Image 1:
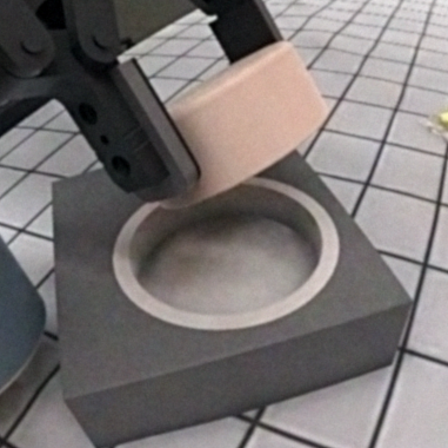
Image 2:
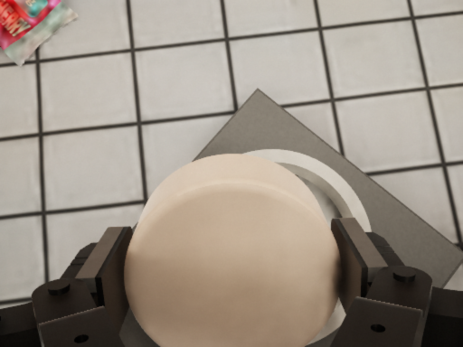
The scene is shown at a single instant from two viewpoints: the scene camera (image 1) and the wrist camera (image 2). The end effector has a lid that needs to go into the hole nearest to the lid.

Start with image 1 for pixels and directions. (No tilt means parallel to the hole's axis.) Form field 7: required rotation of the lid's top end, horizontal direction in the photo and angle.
Right, 25°

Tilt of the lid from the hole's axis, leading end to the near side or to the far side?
near side

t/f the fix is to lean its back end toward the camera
true

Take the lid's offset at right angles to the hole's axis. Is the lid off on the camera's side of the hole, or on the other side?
the other side

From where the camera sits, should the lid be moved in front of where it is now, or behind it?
in front

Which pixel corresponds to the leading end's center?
(242, 154)

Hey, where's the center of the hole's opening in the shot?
(224, 239)

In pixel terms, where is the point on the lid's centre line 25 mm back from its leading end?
(202, 89)

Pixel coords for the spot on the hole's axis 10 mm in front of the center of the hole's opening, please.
(221, 216)

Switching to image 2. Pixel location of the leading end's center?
(232, 243)

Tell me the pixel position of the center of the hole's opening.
(273, 245)

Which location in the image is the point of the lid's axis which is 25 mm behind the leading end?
(233, 283)

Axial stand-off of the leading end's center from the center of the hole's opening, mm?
25 mm

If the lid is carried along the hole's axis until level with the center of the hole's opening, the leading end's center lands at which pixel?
(232, 247)

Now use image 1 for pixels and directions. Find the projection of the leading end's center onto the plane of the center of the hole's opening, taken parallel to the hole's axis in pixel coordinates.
(247, 212)

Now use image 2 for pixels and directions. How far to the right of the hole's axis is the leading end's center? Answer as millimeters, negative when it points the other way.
-16
